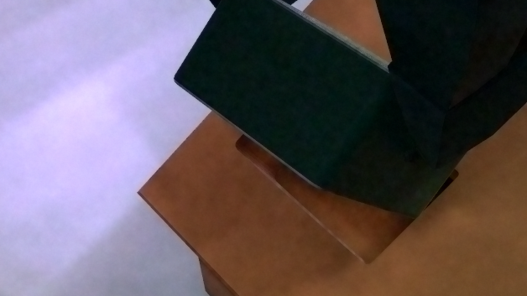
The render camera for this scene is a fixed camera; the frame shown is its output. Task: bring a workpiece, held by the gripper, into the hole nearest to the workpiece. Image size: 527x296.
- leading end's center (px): (377, 123)
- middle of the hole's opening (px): (338, 158)
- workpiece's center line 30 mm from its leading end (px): (290, 84)
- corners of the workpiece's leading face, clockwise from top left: (338, 31), (491, 125), (418, 223), (278, 121)
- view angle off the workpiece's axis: 30°
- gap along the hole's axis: 13 mm
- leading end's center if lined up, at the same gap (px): (315, 135)
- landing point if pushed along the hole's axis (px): (398, 147)

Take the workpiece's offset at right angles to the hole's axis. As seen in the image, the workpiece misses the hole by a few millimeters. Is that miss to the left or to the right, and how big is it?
To the right, 12 mm

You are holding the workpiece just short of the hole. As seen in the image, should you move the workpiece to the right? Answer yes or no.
No

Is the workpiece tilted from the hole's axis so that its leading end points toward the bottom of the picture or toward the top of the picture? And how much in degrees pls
up, 5°

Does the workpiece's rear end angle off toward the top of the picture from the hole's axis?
no

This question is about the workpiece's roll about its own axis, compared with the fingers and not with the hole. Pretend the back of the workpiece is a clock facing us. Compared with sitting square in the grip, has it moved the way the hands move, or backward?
It has moved backward, 4°.

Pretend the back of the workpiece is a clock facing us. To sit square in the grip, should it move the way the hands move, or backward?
It should move the way the hands move, 4°.

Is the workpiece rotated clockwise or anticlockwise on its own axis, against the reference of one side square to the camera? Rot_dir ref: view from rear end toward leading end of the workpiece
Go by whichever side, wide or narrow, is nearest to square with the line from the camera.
clockwise

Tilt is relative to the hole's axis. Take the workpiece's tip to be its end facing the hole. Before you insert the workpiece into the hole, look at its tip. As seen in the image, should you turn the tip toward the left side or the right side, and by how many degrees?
The left side, 11 degrees

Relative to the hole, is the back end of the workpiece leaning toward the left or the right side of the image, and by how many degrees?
Toward the left side, 11 degrees

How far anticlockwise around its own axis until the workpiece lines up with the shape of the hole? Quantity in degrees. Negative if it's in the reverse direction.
-4

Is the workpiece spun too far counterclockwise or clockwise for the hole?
Counterclockwise
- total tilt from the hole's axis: 12°
